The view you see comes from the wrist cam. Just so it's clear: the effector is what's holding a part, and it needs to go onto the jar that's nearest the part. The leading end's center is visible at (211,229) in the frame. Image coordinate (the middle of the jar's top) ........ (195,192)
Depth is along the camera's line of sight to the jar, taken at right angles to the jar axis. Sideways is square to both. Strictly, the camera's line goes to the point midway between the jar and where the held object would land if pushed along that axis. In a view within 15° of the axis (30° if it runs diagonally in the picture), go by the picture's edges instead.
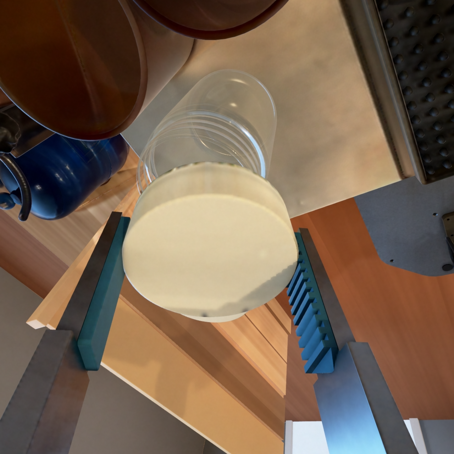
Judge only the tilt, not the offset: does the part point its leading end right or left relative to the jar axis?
Left

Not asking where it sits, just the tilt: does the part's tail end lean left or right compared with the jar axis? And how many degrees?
Right, 12°

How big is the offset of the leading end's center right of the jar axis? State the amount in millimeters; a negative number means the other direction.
12.2

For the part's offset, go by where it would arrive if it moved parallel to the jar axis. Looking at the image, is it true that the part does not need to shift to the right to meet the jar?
Yes
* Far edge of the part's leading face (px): (190,277)
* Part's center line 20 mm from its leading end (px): (211,266)
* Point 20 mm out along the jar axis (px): (182,220)
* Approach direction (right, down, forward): [0.18, -0.63, 0.76]
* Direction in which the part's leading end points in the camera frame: [-0.04, -0.64, 0.76]
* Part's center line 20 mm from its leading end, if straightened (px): (198,266)
